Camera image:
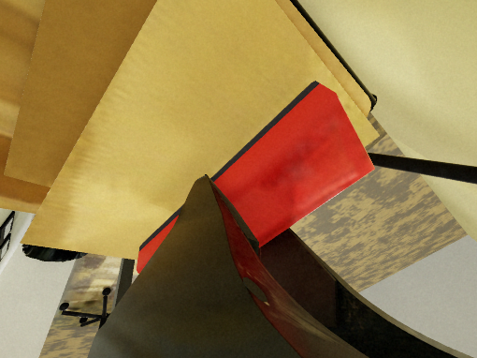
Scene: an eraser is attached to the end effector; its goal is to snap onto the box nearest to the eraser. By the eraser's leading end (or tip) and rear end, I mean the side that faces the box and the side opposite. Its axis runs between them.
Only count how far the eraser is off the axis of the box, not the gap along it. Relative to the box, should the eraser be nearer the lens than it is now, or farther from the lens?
Farther
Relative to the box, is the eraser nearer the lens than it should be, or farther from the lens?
Nearer
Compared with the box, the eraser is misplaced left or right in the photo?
Right
